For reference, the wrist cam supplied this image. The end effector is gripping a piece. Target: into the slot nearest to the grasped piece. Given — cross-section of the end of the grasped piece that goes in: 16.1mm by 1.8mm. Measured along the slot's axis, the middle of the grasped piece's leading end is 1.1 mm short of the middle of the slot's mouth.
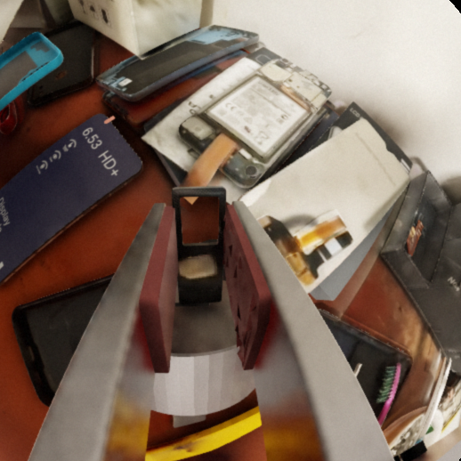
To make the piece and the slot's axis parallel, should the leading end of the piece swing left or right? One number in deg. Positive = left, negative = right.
+1
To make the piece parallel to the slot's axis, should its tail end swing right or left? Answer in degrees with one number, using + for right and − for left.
+1
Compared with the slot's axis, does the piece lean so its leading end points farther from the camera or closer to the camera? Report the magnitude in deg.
Farther, 19°
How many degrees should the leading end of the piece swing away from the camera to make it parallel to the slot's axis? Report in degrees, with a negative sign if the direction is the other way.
-19
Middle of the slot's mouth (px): (186, 304)
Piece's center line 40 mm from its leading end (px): (198, 202)
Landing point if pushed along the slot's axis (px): (200, 305)
